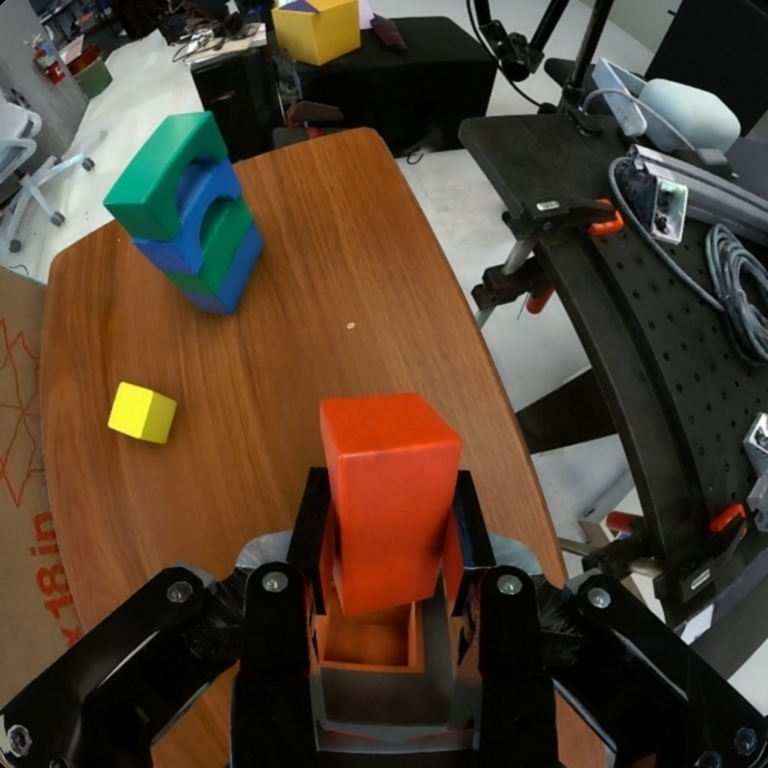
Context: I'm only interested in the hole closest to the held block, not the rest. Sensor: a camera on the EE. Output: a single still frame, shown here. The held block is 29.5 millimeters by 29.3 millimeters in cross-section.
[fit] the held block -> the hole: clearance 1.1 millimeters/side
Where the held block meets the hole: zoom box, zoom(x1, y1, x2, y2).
zoom(70, 310, 520, 760)
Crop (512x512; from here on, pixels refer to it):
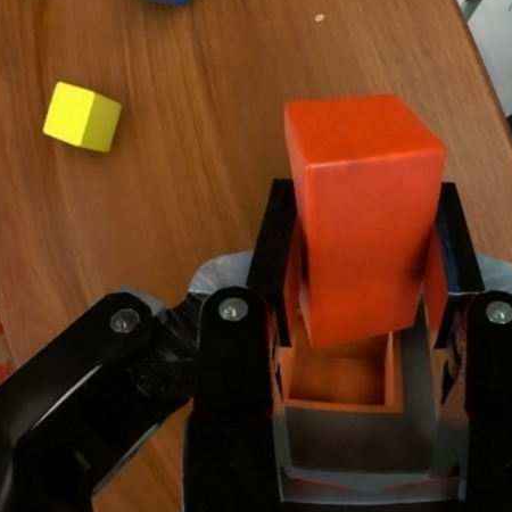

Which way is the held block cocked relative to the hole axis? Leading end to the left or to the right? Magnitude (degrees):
0°

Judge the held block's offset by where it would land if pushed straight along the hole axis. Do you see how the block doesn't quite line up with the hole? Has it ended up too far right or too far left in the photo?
It's ended up too far right.

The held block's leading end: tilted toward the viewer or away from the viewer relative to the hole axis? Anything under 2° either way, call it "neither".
neither

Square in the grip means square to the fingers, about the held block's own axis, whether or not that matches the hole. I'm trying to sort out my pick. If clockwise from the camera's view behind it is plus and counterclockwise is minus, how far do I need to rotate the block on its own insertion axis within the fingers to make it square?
17°

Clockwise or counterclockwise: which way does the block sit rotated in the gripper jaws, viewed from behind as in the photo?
Counterclockwise

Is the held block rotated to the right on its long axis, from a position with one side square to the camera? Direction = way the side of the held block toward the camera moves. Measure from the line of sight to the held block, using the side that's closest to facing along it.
Yes

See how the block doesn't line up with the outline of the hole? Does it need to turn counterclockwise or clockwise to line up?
clockwise

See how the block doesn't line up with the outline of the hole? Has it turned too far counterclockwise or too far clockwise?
counterclockwise

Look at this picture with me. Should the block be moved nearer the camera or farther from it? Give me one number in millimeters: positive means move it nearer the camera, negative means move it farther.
+13.8 mm

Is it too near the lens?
No
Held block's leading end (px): (349, 301)
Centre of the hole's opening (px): (338, 357)
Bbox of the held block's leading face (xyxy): [292, 260, 414, 350]
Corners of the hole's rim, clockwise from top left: (292, 313), (391, 319), (393, 405), (275, 397)
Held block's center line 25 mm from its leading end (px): (352, 241)
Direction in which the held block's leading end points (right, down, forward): [-0.04, 0.93, 0.36]
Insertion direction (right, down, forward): [-0.04, 0.94, 0.34]
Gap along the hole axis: 10.4 mm
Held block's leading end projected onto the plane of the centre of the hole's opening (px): (348, 322)
